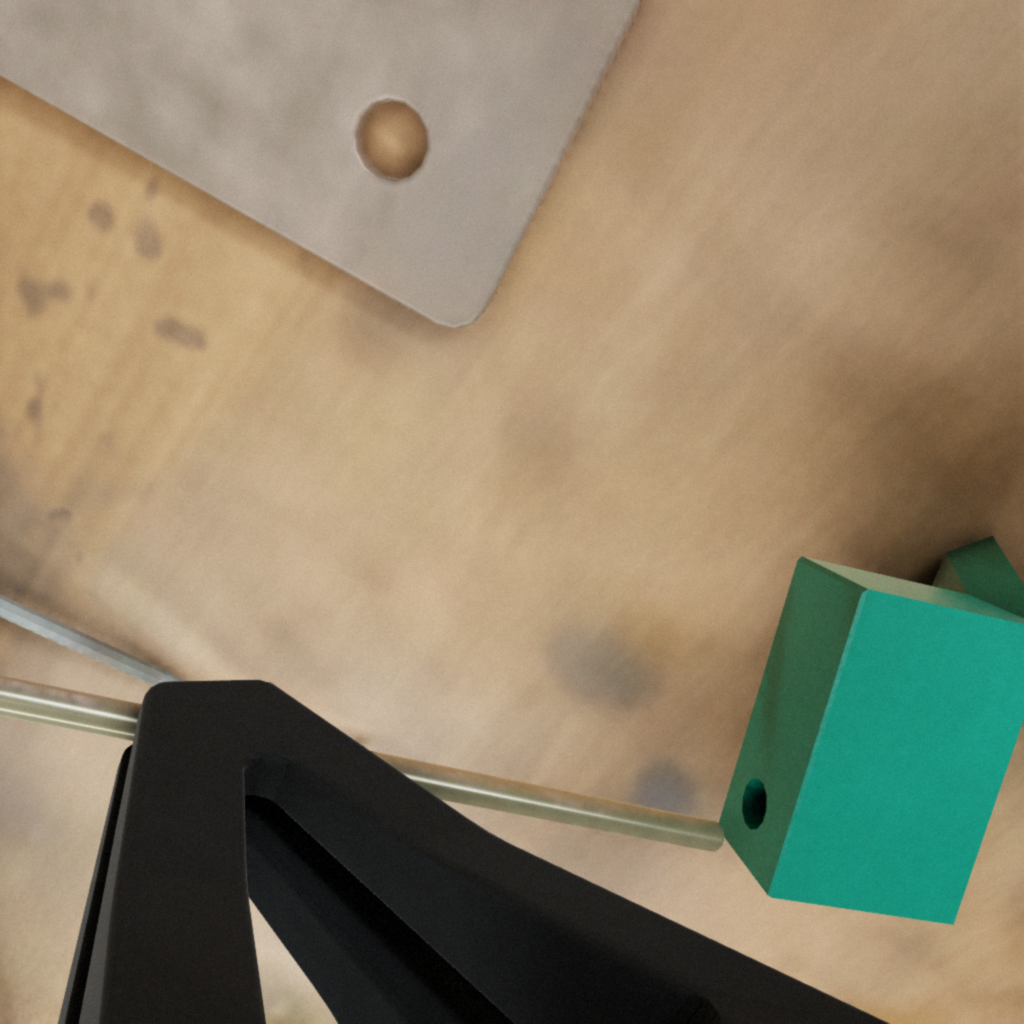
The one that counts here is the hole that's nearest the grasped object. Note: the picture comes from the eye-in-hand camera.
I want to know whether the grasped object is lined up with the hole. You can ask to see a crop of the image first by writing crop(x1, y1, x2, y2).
crop(420, 620, 810, 1010)
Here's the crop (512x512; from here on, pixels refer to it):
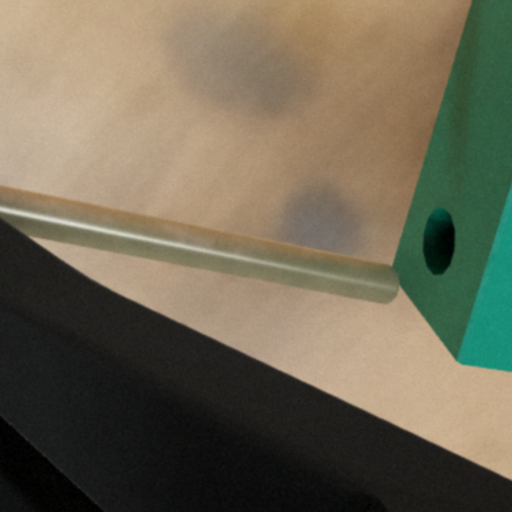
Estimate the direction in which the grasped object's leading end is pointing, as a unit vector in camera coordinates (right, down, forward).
[0.89, 0.28, 0.35]
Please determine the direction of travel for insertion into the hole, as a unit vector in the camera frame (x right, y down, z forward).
[0.95, 0.22, 0.21]
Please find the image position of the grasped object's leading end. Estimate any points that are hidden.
[389, 285]
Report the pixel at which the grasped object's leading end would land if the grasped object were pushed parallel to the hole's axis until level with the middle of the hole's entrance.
[444, 293]
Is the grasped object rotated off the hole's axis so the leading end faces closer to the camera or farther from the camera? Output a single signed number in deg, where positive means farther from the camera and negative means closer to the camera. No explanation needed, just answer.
10
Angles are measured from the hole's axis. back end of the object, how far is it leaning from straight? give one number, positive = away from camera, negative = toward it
-10°
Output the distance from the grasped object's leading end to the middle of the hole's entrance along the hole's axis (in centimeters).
0.6 cm
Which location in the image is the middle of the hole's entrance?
[438, 241]
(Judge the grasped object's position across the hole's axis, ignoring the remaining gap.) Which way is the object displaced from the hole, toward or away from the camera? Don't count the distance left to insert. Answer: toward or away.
toward
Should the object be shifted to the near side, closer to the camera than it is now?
No
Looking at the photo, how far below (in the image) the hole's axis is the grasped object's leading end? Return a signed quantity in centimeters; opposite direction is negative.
0.5
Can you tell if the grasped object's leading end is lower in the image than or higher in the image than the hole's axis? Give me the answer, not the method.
Lower
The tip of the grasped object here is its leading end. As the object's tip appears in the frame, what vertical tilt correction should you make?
Tip tilted up
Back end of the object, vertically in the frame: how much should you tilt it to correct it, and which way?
2°, down
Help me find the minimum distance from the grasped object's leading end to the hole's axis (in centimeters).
0.6 cm
